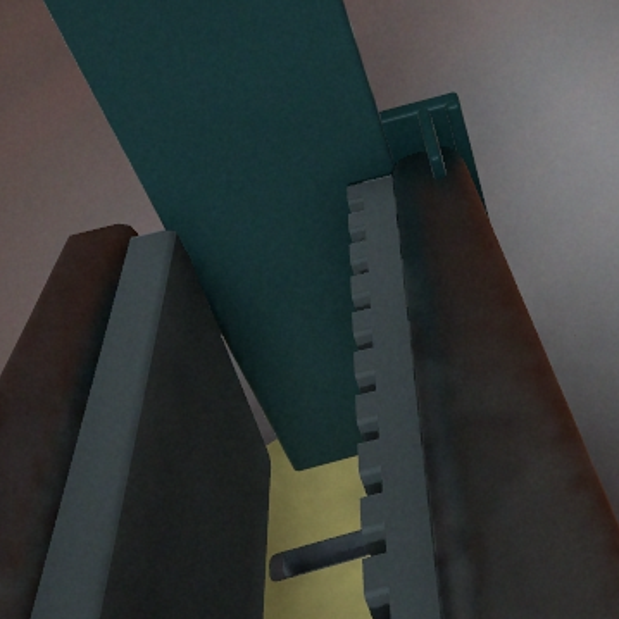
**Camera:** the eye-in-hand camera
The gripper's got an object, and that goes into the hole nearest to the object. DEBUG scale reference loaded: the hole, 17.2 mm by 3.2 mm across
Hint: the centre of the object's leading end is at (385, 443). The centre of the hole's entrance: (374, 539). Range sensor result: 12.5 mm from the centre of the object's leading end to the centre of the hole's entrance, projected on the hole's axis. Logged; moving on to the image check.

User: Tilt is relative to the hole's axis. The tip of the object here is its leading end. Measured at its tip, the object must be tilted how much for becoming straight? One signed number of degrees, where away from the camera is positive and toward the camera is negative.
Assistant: -14°
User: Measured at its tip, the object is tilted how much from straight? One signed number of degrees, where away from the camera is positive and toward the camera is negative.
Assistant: +14°
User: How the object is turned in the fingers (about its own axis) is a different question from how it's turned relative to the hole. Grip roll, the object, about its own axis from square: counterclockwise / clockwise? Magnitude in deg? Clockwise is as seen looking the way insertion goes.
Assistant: counterclockwise, 1 degree
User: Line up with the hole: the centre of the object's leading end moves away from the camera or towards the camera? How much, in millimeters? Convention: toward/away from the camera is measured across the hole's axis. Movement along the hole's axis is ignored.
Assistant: away, 3 mm
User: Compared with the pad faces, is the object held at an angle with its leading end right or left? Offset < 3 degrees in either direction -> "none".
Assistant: none
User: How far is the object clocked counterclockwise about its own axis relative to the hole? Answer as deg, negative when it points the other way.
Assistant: -1
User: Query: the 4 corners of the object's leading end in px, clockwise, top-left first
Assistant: (292, 459), (474, 411), (477, 426), (295, 475)
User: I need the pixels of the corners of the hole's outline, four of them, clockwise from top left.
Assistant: (282, 553), (463, 502), (468, 525), (283, 578)
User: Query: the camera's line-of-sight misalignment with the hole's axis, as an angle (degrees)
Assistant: 48 degrees
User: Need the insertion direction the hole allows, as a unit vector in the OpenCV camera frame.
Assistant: [0.20, 0.75, 0.63]
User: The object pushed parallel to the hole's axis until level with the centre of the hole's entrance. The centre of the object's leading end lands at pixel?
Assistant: (423, 547)
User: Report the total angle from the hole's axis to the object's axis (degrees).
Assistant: 14 degrees
